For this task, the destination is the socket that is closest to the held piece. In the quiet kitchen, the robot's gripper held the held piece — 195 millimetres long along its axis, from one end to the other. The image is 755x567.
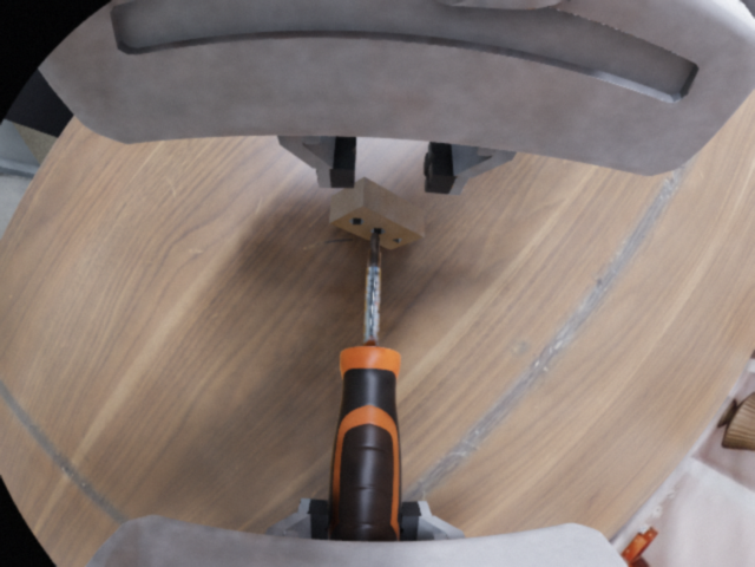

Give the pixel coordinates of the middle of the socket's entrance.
[377, 231]
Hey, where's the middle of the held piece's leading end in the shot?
[375, 232]
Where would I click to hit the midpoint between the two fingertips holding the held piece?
[363, 510]
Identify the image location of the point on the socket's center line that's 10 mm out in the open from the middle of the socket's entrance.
[377, 246]
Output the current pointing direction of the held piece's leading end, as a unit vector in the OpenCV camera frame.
[0.03, -0.92, 0.39]
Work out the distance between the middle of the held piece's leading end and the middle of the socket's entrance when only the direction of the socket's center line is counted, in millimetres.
1.8
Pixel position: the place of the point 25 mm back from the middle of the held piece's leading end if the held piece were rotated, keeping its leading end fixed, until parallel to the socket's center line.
[374, 271]
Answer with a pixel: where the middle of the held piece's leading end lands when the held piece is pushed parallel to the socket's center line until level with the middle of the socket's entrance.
[375, 230]
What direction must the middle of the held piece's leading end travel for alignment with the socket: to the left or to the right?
right
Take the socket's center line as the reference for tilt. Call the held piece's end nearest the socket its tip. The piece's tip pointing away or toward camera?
away
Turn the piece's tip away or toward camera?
toward
